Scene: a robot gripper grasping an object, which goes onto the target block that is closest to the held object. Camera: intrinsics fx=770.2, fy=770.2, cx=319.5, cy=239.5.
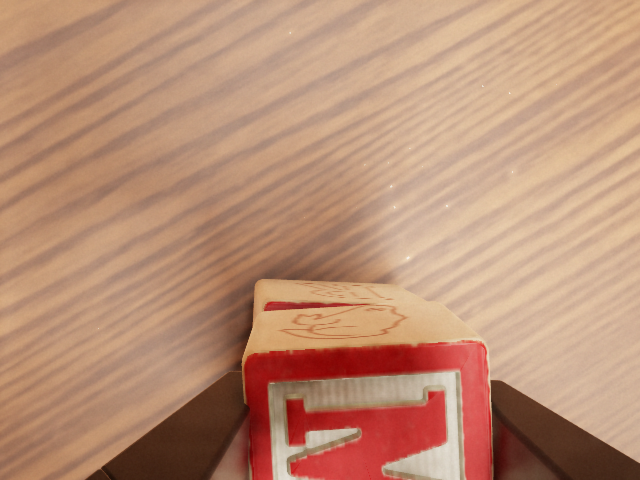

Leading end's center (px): [354, 398]
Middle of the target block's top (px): [348, 392]
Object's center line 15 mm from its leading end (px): [361, 427]
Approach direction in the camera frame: [-0.13, -0.06, 0.99]
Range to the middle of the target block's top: 13.0 cm
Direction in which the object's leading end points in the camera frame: [-0.03, -0.07, 1.00]
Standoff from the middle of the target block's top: 4.6 mm
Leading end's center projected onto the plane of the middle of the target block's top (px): [349, 390]
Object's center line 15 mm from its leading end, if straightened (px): [372, 426]
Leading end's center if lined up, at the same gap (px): [352, 399]

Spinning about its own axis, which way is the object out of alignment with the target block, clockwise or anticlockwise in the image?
It's out anticlockwise.

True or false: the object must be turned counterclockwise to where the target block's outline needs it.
False

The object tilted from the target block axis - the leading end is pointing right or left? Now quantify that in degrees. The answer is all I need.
Right, 5.7 degrees

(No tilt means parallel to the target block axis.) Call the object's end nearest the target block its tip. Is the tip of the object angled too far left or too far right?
Too far right

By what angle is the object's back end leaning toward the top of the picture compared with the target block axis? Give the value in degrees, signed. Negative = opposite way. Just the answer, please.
-0.5

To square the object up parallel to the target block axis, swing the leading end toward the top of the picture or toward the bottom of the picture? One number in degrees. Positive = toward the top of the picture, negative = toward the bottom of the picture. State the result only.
-0.5

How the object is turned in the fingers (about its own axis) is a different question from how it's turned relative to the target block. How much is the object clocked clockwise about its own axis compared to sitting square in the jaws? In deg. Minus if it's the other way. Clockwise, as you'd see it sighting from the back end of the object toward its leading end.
-5.3
